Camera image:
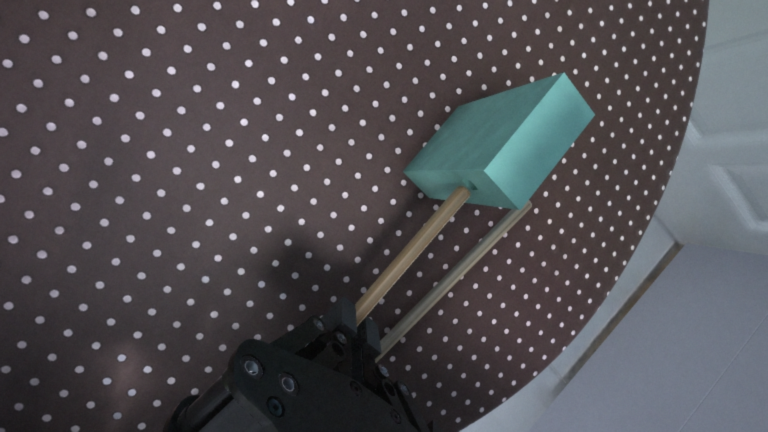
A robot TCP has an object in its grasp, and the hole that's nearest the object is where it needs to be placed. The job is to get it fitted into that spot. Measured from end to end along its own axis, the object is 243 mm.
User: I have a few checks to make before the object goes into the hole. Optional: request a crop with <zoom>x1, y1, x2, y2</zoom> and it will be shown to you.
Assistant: <zoom>400, 120, 500, 220</zoom>
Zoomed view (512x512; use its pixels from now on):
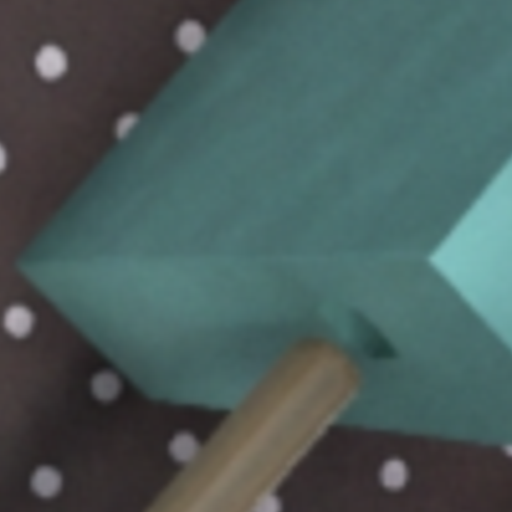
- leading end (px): (337, 352)
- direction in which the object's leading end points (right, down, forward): [0.66, -0.75, 0.07]
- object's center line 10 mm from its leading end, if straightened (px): (262, 444)
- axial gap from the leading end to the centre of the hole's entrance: 1.9 mm
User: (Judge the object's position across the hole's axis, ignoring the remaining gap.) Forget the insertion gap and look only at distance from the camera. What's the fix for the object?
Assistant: Move it toward the camera.
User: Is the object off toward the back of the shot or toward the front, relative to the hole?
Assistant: Toward the back
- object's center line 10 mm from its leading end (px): (258, 443)
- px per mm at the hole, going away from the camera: 4.2
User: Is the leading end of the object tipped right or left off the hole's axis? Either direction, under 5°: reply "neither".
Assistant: neither
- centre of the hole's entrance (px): (356, 329)
